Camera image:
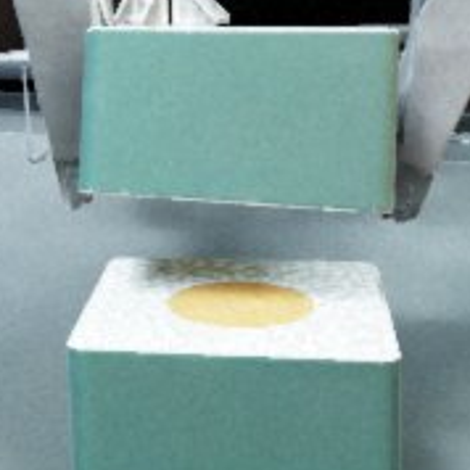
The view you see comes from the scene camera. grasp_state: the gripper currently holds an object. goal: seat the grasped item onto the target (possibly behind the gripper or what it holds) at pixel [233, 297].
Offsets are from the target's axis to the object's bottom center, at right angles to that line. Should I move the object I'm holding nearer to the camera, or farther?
I should move it nearer.
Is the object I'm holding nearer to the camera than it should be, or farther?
It's farther than it should be.
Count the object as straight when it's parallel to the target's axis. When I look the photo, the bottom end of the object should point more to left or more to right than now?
right
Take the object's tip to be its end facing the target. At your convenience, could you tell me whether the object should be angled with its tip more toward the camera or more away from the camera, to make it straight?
Away
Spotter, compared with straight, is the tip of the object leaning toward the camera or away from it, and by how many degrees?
Toward the camera, 11°
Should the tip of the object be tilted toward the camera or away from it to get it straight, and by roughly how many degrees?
Away from the camera, 11°
